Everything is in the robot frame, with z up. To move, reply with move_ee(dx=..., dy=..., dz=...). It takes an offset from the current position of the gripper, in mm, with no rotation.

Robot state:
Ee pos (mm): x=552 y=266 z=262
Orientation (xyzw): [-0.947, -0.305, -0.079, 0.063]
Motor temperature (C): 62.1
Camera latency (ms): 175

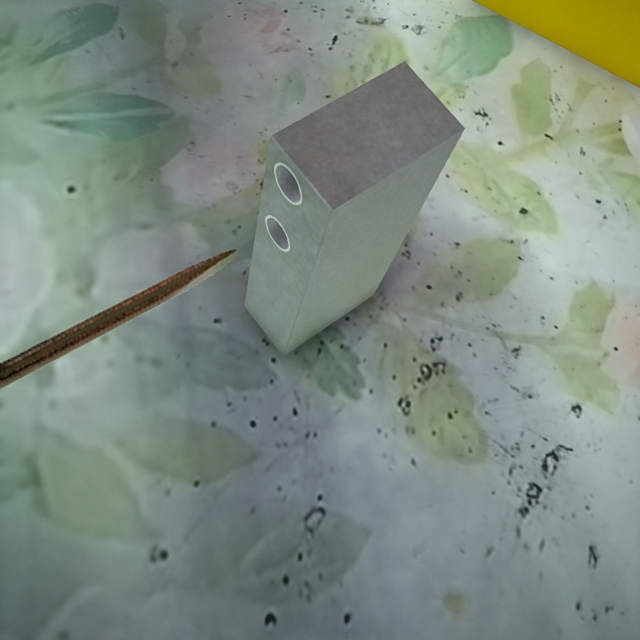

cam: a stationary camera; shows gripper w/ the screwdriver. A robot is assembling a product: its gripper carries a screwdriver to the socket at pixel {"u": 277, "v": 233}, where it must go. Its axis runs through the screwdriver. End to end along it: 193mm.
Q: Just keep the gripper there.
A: move_ee(dx=0, dy=0, dz=0)
